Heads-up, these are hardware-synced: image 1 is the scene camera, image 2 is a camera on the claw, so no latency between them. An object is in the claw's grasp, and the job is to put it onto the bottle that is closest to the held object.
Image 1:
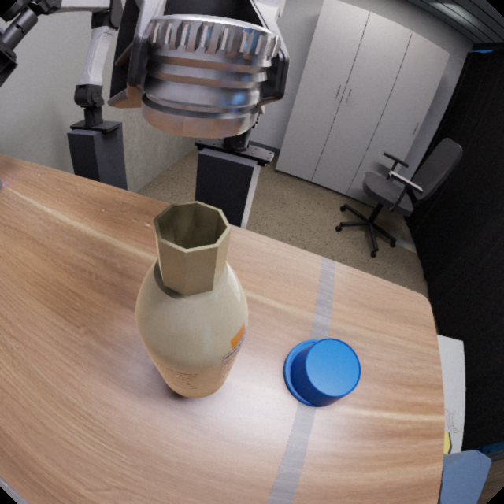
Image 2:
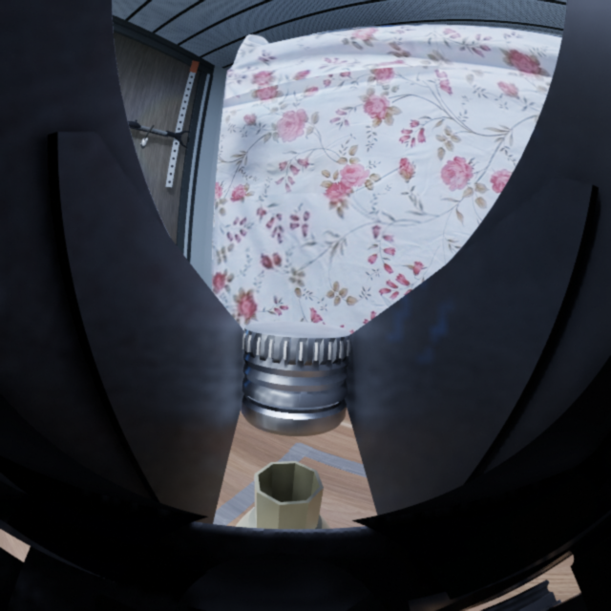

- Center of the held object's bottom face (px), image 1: (198, 114)
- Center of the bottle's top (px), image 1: (191, 223)
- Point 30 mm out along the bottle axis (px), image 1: (197, 141)
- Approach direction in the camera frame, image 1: [-0.20, 0.68, 0.71]
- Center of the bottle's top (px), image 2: (288, 481)
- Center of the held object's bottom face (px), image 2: (293, 414)
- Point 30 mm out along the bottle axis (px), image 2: (293, 419)
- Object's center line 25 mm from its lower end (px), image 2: (297, 338)
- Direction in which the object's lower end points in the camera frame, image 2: [-0.06, 1.00, 0.05]
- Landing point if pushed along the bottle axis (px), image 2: (287, 493)
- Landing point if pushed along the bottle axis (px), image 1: (191, 210)
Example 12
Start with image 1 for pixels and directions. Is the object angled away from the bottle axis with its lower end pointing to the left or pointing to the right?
Left
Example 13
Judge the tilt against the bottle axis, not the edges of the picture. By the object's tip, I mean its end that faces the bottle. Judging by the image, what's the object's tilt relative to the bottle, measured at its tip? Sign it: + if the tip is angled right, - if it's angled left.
-2°
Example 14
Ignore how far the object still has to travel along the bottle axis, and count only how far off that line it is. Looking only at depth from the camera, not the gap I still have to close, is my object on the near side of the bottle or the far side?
It's on the far side.
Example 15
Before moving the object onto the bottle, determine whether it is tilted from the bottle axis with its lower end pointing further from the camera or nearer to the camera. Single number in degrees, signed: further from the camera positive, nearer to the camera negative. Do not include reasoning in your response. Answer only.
7
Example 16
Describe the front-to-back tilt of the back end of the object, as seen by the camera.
Leaning toward the camera
